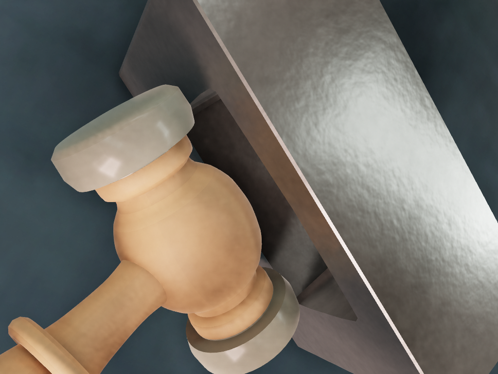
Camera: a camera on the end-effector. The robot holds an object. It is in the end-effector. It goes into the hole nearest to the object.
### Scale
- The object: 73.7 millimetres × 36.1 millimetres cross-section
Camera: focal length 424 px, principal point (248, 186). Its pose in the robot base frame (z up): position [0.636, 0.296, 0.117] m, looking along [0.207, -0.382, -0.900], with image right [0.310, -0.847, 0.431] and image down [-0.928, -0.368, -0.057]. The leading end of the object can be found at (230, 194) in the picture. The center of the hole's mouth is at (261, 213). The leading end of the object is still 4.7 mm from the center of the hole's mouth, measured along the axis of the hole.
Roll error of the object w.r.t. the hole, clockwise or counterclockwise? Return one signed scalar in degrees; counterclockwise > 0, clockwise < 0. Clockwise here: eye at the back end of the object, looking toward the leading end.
-13.8
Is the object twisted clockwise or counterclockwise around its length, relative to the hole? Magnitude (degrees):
clockwise, 13.8°
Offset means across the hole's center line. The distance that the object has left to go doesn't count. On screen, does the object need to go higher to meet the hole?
No
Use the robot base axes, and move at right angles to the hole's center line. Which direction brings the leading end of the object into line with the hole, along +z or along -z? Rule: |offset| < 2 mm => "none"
none
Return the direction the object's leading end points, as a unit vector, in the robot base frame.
[0.84, -0.49, -0.23]
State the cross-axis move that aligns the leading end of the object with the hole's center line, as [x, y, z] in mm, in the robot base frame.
[-5.6, -7.9, 1.2]
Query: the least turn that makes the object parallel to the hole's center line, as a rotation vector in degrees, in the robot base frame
[-8, -11, -5]
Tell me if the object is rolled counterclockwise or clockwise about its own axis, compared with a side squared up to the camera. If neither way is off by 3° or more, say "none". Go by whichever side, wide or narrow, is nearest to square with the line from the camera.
clockwise
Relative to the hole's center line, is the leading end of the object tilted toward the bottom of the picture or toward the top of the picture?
up
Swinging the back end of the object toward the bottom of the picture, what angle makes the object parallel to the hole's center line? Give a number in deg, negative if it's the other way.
-7.8
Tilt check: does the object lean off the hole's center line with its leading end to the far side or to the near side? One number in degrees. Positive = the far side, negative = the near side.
12.0
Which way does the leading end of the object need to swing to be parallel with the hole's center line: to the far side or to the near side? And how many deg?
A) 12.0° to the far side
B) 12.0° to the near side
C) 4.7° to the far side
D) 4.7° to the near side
B
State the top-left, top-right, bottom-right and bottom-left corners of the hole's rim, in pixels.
(174, 118), (213, 81), (365, 326), (294, 303)
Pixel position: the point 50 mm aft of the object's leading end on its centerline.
(93, 329)
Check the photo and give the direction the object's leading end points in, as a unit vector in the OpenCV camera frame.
[0.58, -0.58, 0.57]
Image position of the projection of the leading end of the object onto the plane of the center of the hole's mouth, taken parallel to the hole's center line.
(242, 185)
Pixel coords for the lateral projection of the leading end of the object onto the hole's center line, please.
(249, 222)
